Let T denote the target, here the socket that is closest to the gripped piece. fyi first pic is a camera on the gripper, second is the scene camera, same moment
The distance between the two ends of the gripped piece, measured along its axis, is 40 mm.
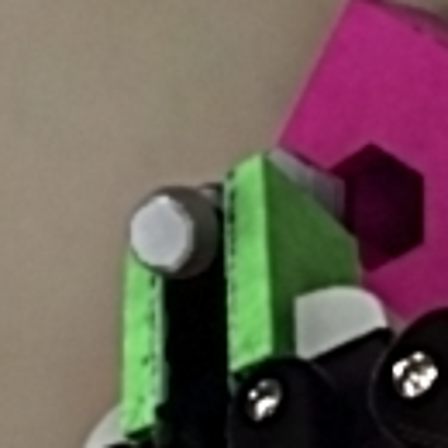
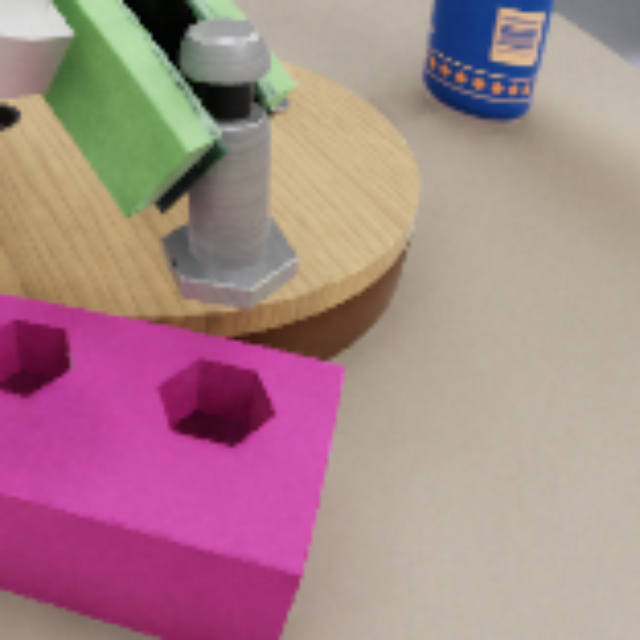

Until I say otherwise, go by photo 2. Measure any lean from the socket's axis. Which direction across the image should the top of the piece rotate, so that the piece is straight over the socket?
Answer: Right
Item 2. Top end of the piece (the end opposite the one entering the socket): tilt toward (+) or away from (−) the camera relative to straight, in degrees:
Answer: 2°
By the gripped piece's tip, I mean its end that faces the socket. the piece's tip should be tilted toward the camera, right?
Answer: yes
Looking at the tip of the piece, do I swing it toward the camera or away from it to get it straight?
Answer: Toward
